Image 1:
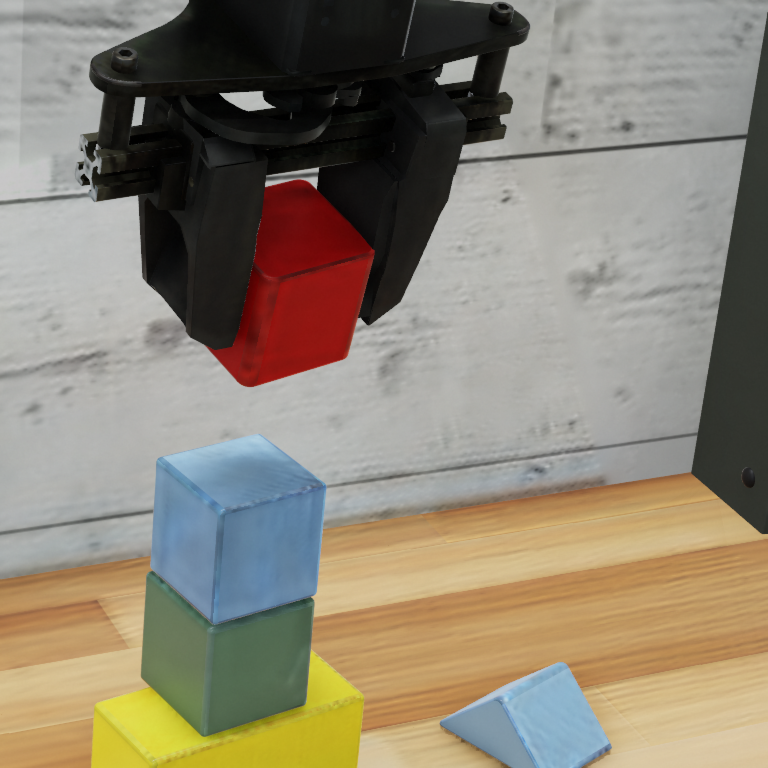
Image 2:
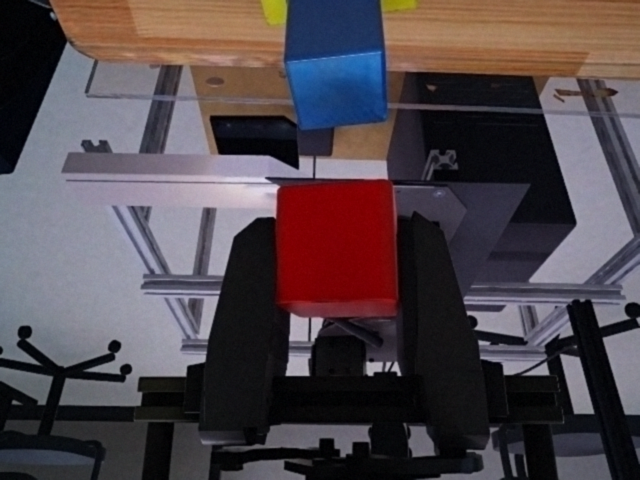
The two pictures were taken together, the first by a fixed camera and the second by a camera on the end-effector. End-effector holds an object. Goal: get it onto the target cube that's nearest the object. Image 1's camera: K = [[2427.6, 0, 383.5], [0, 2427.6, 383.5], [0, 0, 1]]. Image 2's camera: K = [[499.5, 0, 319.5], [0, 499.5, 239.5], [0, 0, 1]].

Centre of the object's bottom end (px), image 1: (262, 335)
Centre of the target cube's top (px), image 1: (241, 469)
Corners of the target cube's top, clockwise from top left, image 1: (153, 455), (260, 430), (330, 483), (220, 511)
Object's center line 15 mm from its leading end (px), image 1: (274, 282)
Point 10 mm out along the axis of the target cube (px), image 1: (244, 430)
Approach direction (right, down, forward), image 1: [-0.09, 0.89, 0.44]
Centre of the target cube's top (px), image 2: (338, 94)
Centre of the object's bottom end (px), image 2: (340, 201)
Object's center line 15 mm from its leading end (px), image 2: (341, 254)
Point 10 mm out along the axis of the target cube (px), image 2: (339, 118)
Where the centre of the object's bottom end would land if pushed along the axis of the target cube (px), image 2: (339, 106)
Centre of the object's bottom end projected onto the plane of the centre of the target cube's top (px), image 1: (251, 479)
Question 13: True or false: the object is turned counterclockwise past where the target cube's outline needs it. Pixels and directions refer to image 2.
True
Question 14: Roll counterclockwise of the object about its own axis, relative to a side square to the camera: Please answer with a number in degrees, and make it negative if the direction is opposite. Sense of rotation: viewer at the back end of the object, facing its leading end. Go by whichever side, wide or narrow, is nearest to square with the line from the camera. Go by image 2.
8.4
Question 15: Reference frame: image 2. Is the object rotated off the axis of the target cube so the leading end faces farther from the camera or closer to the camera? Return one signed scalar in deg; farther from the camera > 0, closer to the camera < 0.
-15.1
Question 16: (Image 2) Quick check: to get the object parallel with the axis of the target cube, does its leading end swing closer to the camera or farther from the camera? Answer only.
Farther
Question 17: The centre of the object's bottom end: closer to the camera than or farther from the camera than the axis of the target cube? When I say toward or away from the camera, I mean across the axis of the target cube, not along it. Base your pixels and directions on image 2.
Farther
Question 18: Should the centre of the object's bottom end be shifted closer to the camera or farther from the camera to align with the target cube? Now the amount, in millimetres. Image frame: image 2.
4.8 mm closer
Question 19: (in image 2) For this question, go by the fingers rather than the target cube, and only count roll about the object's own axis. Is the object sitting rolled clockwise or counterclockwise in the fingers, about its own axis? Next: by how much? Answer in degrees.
5.8 degrees counterclockwise
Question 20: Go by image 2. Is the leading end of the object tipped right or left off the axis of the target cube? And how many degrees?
0.4 degrees right
